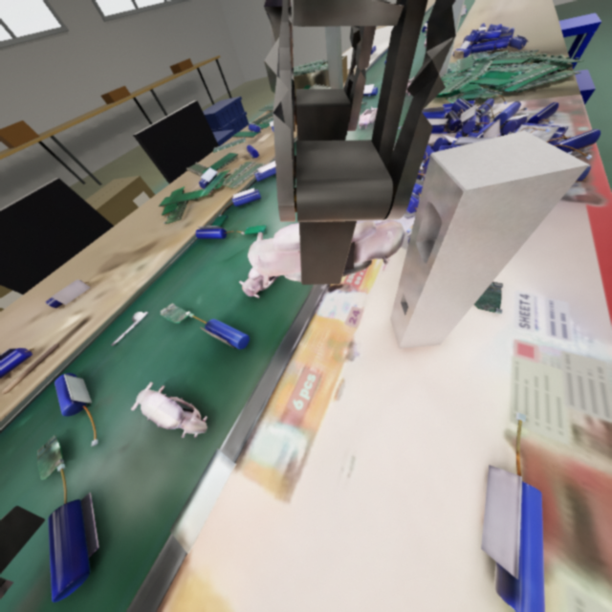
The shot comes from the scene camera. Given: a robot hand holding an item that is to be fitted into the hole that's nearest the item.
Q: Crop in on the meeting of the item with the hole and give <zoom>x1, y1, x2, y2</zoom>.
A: <zoom>210, 160, 490, 440</zoom>
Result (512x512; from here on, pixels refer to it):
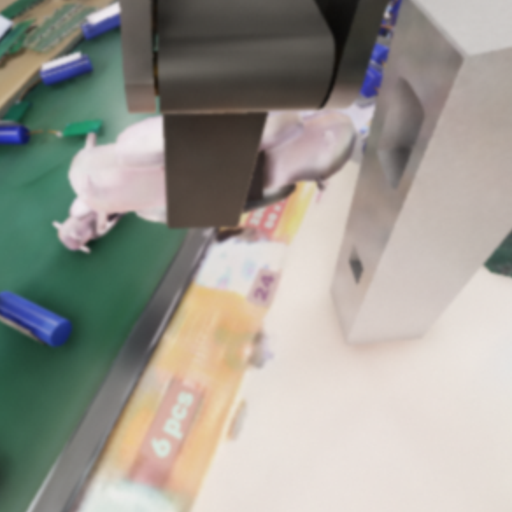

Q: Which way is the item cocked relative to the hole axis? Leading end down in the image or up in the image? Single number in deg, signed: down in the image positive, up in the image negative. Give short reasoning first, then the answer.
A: Leading end at (353, 143)
50 mm back along its center line: (202, 166)
If it were straight, that would be at (202, 169)
The difference has a component of 3.5 px up in the image
At about 2.94 px/mm, that's 3.5 / 2.94 = 1.2 mm
Its rear end leans asin(1.2 / 50) = 1° that way, so its leading end points down in the image
Answer: 1

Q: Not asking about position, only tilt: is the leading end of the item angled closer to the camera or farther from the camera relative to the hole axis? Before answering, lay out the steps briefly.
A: If it were straight, the item would be seen about 73° from end-on
It's seen about 71° from end-on
Its rear end leans 73 - 71 = 2° closer to the camera, so its leading end points farther from the camera
Answer: farther

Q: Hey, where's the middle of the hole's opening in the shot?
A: (397, 136)

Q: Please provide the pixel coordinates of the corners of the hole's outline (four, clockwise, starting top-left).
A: (399, 69), (427, 110), (395, 195), (375, 154)

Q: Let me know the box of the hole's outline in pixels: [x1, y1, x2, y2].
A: [375, 69, 427, 195]

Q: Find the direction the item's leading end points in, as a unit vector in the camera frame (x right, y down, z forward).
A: [0.98, -0.12, -0.13]

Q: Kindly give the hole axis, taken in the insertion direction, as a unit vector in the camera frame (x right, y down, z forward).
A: [0.98, -0.13, -0.17]

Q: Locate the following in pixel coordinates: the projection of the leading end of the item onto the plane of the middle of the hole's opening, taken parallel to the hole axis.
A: (395, 135)

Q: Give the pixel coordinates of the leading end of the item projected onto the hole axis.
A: (354, 143)

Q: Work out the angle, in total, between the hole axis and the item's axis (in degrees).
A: 2
